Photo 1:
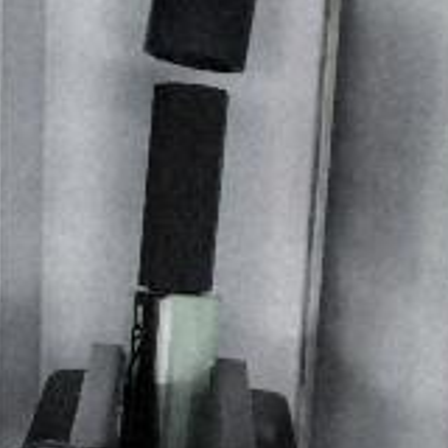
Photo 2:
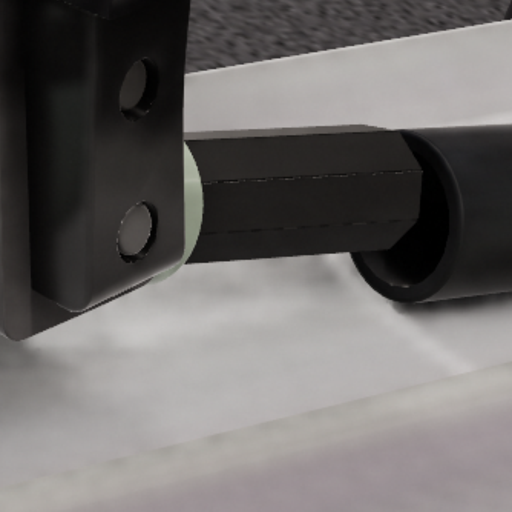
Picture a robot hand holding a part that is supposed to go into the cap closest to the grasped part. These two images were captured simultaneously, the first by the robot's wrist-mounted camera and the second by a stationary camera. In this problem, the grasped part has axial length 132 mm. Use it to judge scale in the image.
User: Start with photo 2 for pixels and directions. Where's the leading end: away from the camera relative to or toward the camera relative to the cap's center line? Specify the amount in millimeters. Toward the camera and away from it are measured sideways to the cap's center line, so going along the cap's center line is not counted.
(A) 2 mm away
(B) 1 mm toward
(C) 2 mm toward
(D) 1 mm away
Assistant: C

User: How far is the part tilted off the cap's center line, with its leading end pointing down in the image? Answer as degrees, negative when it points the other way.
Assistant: 1

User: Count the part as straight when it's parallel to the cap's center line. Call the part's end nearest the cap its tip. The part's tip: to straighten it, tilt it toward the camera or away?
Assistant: Toward, by 6°.

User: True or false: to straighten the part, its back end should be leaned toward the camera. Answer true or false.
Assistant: false
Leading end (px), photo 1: x=192, y=89
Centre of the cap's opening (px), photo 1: x=193, y=62
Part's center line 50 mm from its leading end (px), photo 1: x=168, y=363
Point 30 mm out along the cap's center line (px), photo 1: x=165, y=223
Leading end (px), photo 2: x=374, y=186
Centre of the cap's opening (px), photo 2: x=399, y=216
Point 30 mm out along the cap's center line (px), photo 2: x=194, y=234
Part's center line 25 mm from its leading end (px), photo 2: x=219, y=195
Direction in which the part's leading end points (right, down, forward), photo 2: [0.68, -0.03, 0.73]
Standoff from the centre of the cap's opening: 5 mm
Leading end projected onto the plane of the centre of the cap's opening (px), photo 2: x=410, y=183
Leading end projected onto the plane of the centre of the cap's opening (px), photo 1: x=197, y=59

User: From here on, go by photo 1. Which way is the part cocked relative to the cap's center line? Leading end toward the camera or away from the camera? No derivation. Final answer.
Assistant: Away

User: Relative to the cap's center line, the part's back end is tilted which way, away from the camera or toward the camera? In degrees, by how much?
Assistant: Toward, 3 deg
